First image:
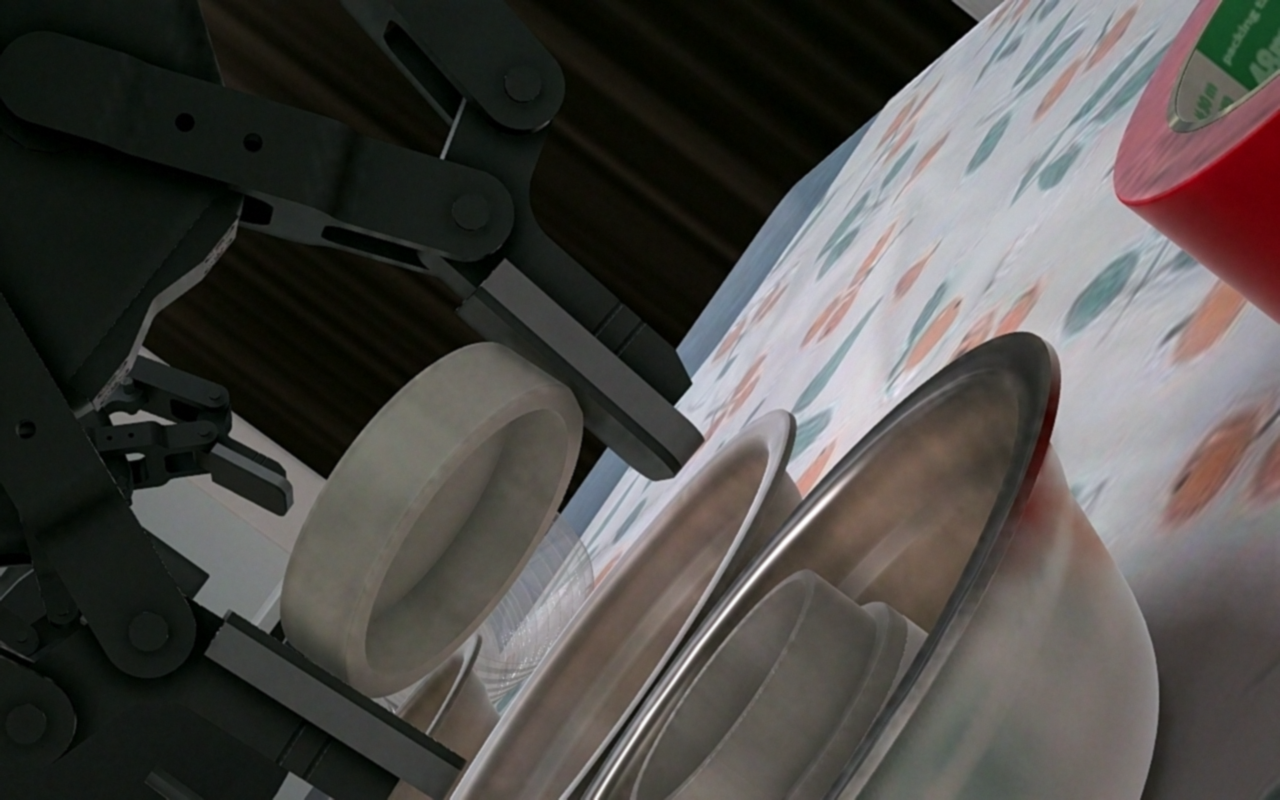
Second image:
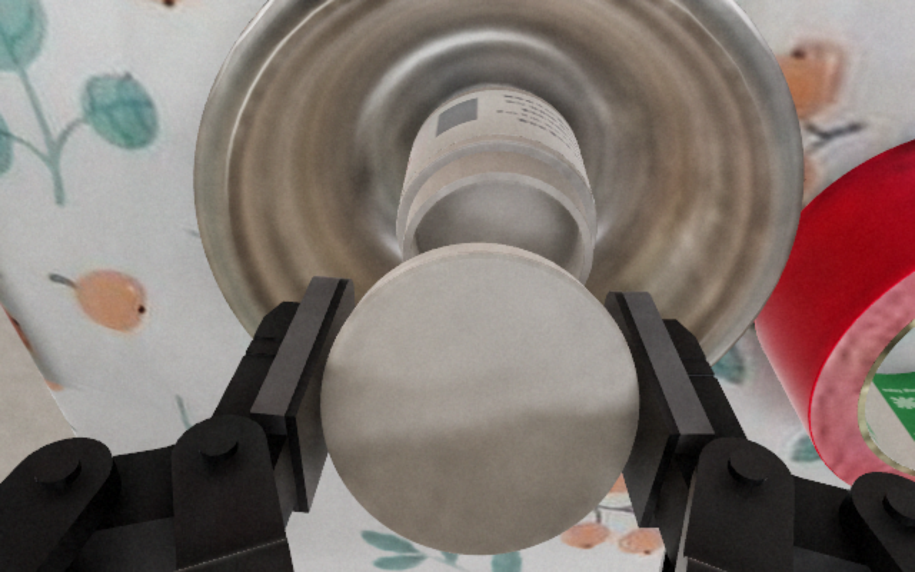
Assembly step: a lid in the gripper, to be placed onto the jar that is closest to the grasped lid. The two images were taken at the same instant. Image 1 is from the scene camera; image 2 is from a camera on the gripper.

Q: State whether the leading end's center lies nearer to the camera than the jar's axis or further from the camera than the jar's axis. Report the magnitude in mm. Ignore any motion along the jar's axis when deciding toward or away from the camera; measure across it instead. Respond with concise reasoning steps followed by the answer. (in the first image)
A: The first image: leading end at [470, 544], jar at [719, 692]
The second image: leading end at [477, 386], jar at [496, 259]
Let g be the gap along the axis, d the offset away from the first image's camera, and s the offset downward in the first image
s ≈ 3.8 mm
In the first image it looks 39.6 mm out along the axis: 0.98 g + 0.2 d = 39.6
In the second image it looks 22.1 mm out along the axis: 0.54 g - 0.83 d - 0.16 s = 22.1
Solving: g = 40.6 mm, d = -0.9 mm
Answer: Nearer, 0.9 mm
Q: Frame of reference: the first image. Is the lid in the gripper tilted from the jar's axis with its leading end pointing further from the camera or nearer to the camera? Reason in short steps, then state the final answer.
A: If it were straight, the lid would be seen about 86° from end-on
It's seen about 110° from end-on
Its rear end leans 110 - 86 = 24° further from the camera, so its leading end points nearer to the camera
Answer: Nearer
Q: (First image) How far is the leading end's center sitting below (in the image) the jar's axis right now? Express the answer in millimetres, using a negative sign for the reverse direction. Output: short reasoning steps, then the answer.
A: Leading end at [470, 544], jar at [719, 692]
Gap along the axis ≈ 40.6 mm
Pushed straight on, it lands at [705, 716]
Its miss has a component of 27.6 px toward the bottom of the picture
Scale that way ≈ 7.2 px/mm
Offset = 27.6 / 7.2 = 3.8 mm
Answer: 3.8
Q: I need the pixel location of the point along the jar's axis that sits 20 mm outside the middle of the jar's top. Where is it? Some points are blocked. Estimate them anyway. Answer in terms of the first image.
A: [605, 608]
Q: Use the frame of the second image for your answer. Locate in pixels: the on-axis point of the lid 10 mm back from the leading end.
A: [479, 406]
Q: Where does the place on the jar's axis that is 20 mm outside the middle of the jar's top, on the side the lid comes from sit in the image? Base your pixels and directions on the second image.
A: [498, 313]
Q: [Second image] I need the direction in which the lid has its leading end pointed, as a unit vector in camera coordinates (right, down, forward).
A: [0.00, -0.18, 0.98]
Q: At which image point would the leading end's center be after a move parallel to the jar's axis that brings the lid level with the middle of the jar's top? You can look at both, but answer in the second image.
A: [479, 262]
